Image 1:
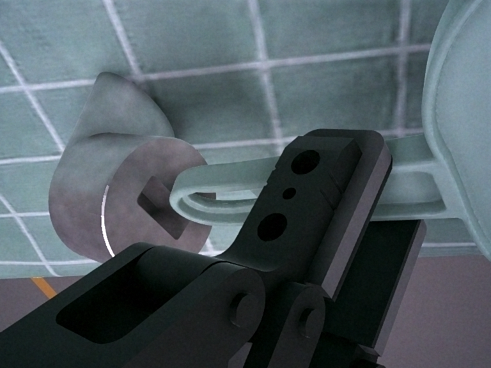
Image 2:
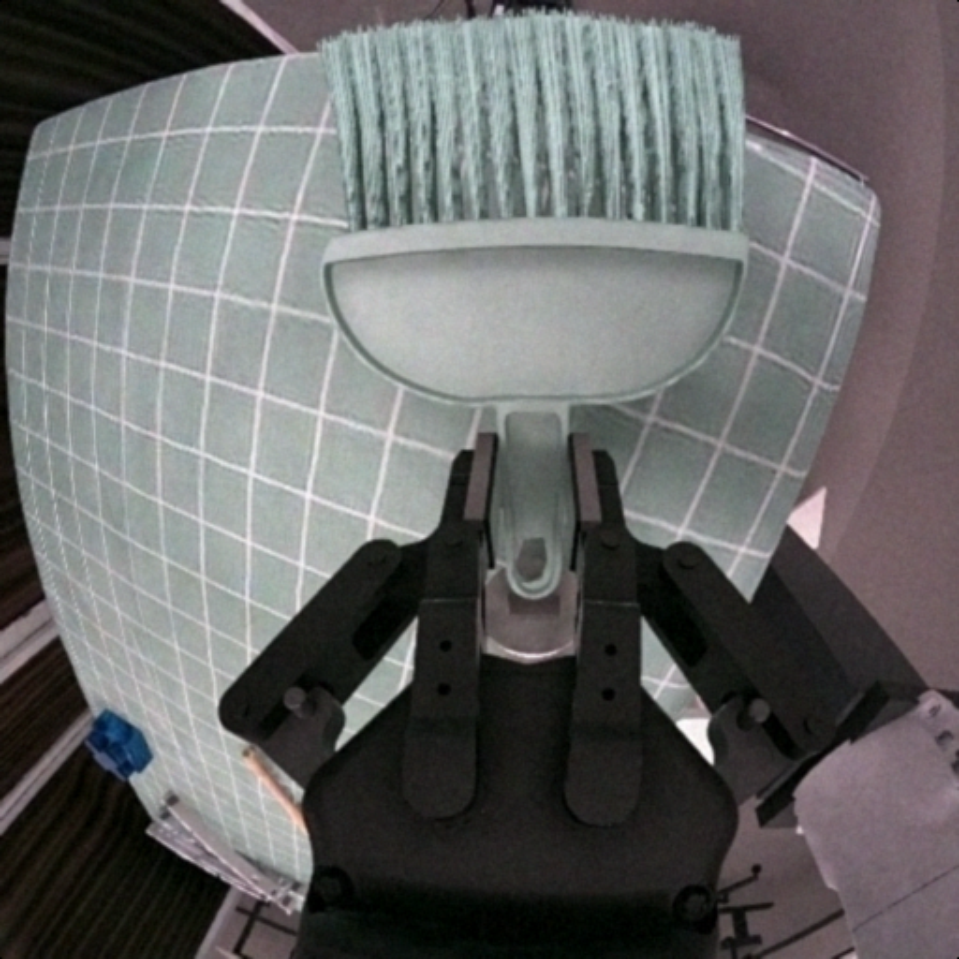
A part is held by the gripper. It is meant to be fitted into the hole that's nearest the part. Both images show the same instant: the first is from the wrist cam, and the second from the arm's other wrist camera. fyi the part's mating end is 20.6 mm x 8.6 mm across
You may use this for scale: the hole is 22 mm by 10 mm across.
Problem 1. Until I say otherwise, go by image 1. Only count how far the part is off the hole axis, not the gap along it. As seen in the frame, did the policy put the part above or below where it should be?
Above

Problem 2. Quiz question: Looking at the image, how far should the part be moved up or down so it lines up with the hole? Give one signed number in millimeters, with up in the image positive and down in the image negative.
-3 mm

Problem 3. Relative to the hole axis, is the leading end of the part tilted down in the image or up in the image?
Down

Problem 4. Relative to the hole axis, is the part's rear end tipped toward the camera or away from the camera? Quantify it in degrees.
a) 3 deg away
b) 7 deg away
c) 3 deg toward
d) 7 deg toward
b

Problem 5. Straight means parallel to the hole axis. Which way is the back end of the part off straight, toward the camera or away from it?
Away from the camera, by 7°.

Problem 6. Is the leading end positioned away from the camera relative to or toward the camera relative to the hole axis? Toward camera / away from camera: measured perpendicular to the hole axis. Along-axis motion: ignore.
Away

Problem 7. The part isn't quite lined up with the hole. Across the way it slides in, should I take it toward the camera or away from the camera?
toward
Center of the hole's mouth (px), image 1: (165, 208)
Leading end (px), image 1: (177, 200)
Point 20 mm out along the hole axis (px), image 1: (210, 218)
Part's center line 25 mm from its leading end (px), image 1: (245, 193)
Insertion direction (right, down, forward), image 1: [-0.73, -0.11, 0.67]
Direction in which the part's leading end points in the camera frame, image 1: [-0.83, 0.09, 0.55]
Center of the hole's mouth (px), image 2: (533, 604)
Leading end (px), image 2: (533, 593)
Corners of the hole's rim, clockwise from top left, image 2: (507, 592), (561, 594), (561, 616), (505, 614)
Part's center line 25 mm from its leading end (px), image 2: (533, 544)
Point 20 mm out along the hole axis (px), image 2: (533, 578)
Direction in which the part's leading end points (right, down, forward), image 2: [0.07, 0.85, 0.52]
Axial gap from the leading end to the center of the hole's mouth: 3 mm
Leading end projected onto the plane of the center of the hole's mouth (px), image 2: (533, 597)
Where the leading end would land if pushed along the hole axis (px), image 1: (170, 198)

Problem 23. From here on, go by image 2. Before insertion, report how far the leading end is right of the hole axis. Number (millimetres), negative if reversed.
0
